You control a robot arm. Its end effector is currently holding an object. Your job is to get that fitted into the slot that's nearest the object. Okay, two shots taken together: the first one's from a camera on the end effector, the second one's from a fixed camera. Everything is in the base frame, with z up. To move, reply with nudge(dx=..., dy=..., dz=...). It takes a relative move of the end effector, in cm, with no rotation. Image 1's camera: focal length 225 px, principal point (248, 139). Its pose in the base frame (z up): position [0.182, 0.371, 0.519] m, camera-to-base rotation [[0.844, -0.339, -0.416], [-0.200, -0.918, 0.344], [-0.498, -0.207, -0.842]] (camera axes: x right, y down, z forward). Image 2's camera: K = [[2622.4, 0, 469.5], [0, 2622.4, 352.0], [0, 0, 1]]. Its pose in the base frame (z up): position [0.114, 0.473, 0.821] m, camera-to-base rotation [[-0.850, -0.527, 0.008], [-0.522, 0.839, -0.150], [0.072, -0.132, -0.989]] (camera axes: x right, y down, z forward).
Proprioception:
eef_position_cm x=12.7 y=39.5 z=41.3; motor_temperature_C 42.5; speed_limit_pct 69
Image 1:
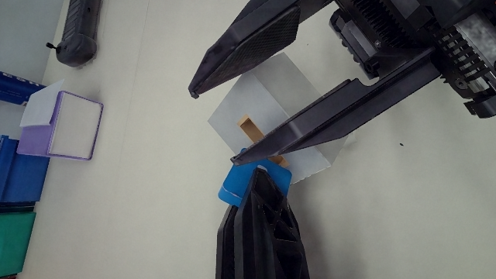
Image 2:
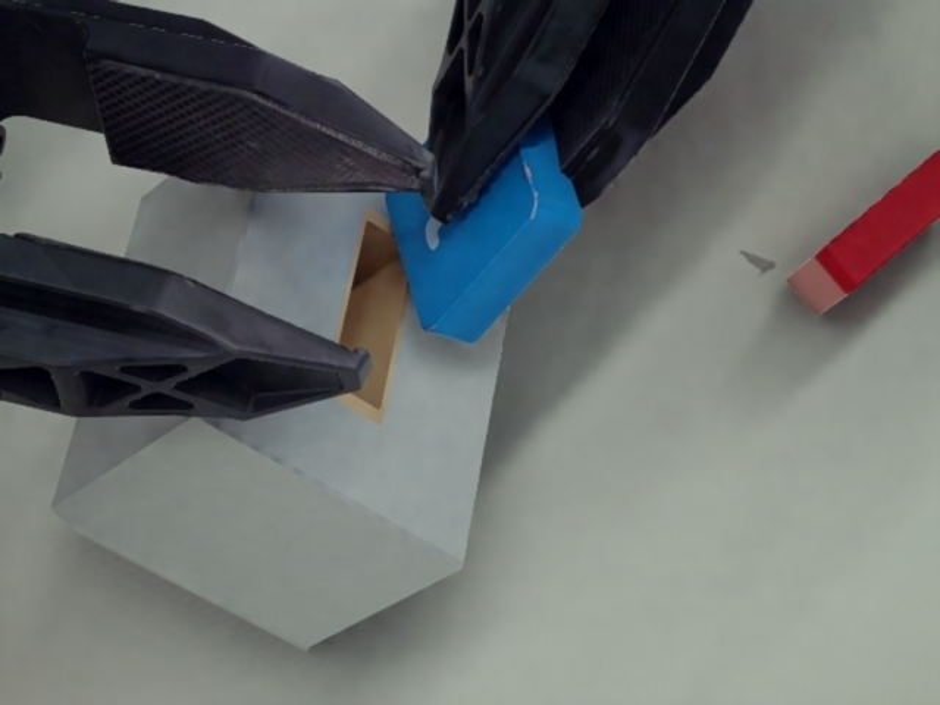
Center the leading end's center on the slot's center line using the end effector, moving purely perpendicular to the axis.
nudge(dx=0.2, dy=0.9, dz=0.7)
